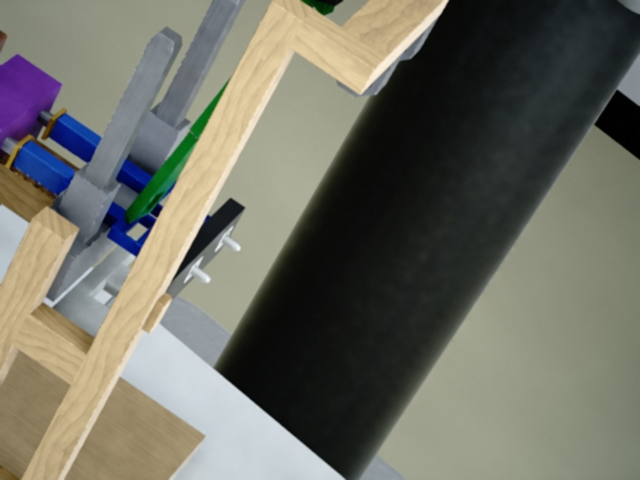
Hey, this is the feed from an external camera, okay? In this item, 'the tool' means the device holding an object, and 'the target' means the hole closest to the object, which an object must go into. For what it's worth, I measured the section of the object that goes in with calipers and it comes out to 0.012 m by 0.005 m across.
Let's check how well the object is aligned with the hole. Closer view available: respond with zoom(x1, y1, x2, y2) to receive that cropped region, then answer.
zoom(70, 130, 200, 260)
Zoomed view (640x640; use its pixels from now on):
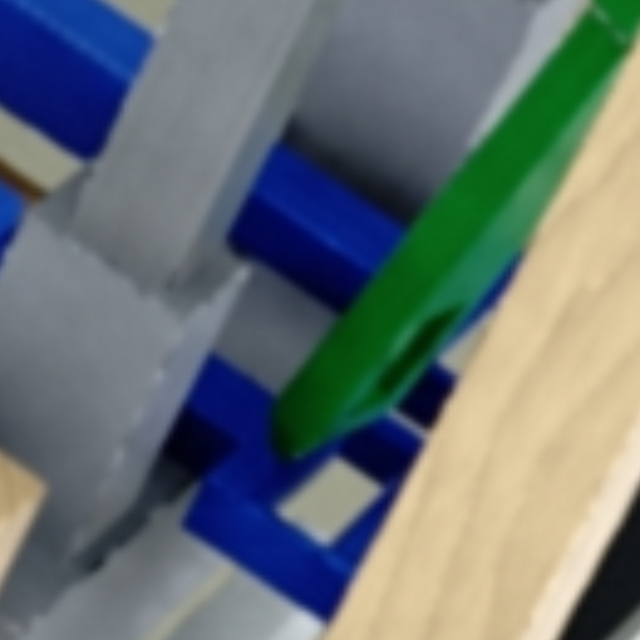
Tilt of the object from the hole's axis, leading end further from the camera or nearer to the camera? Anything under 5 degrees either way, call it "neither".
neither
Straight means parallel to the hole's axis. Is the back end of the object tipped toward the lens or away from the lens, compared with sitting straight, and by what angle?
Toward the lens, 2°
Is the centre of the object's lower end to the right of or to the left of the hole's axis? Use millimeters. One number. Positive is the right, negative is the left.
-4.0
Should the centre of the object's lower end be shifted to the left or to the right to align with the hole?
right
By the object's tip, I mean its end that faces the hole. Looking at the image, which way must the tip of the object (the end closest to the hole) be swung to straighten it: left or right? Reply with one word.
right
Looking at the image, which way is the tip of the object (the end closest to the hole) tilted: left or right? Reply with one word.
left
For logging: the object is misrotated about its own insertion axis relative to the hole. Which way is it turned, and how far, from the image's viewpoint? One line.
clockwise 11 degrees
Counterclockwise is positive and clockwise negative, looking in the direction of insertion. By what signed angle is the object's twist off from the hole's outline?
-11°
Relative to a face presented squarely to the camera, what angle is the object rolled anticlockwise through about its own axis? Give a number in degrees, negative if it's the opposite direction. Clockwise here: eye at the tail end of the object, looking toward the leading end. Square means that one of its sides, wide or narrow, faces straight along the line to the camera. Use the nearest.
-16
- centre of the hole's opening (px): (343, 474)
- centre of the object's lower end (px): (305, 440)
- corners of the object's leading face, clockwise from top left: (257, 443), (329, 409), (353, 437), (282, 471)
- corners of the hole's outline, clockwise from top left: (259, 496), (355, 406), (425, 453), (330, 544)
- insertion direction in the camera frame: [-0.42, 0.72, 0.56]
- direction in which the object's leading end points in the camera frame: [-0.55, 0.62, 0.57]
